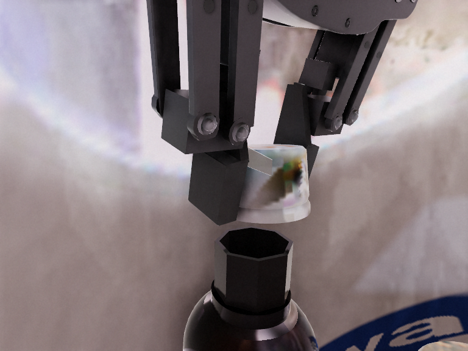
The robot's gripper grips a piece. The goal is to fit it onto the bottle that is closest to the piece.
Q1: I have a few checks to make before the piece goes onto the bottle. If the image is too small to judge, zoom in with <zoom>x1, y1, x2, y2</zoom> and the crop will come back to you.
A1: <zoom>170, 100, 350, 280</zoom>
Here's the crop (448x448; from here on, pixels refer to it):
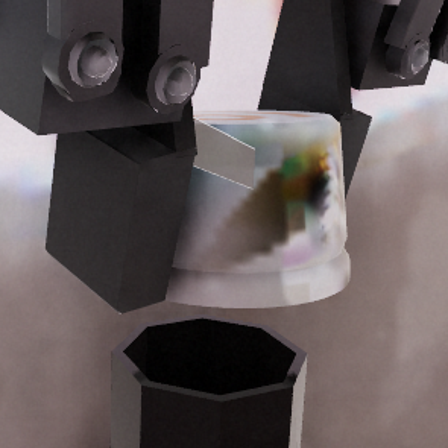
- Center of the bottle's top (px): (211, 352)
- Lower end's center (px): (229, 272)
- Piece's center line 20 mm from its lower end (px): (227, 124)
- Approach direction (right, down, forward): [-0.02, 0.97, 0.23]
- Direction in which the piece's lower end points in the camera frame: [0.03, 0.99, 0.17]
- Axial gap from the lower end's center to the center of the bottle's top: 0.0105 m
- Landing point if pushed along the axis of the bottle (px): (225, 344)

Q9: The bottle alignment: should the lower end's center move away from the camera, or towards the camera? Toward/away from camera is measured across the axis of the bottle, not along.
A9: Towards

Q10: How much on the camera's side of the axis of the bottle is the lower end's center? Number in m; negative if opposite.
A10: -0.0026

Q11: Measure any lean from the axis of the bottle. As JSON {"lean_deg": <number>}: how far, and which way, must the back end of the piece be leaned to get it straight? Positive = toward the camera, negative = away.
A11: {"lean_deg": 3}

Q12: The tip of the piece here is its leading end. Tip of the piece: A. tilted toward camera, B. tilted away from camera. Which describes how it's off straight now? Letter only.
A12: A

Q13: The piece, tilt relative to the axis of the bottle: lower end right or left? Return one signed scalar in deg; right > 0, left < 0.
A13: 3

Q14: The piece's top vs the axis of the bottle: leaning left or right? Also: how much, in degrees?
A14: Left, 3°
